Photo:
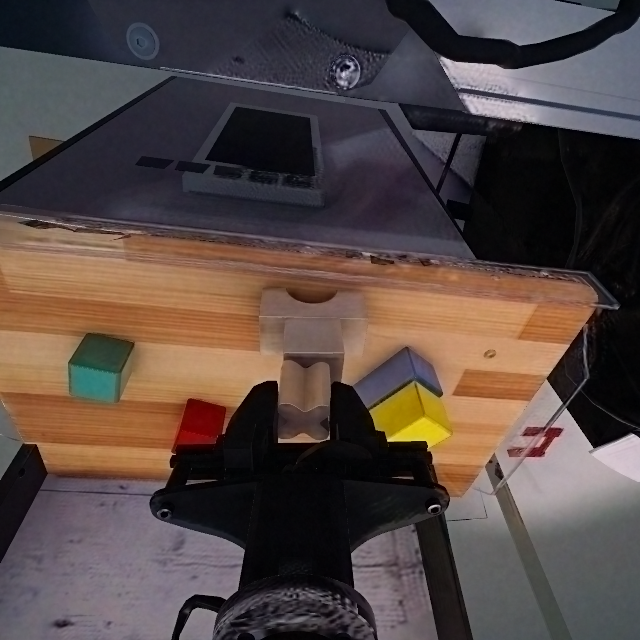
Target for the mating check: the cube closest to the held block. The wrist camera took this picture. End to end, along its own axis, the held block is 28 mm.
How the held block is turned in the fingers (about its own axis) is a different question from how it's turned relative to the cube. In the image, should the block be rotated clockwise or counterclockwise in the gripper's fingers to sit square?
counterclockwise
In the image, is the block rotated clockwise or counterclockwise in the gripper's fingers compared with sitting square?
clockwise
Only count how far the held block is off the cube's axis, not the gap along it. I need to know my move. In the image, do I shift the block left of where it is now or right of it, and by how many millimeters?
Right of it, 4.4 mm
